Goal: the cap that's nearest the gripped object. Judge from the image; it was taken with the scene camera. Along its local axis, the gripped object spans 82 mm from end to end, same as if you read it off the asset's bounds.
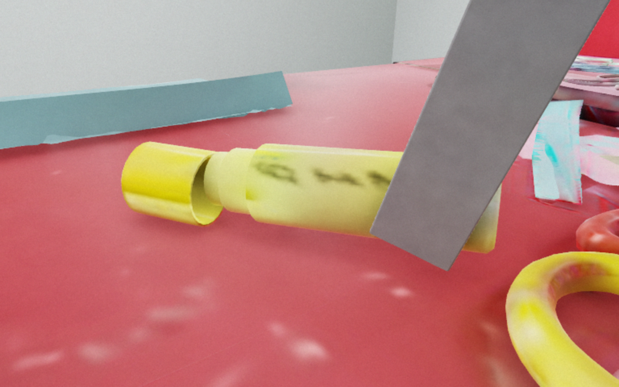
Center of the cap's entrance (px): (211, 189)
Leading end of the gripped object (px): (219, 178)
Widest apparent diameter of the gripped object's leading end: 54 px
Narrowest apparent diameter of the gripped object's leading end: 30 px
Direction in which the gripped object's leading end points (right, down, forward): [-0.92, -0.10, 0.37]
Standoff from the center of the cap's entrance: 1.2 mm
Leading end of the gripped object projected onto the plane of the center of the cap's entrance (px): (216, 177)
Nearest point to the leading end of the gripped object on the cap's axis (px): (214, 189)
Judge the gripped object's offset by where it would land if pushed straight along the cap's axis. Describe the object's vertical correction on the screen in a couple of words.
Move it down
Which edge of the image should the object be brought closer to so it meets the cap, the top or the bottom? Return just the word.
bottom
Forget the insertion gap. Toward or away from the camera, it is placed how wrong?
Too far away from the camera
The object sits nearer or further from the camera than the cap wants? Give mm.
Further, 2.1 mm.
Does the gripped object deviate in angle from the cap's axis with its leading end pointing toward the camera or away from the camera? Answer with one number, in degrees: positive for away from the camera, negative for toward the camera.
3
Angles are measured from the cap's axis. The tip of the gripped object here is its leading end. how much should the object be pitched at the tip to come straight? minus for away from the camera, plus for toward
+3°
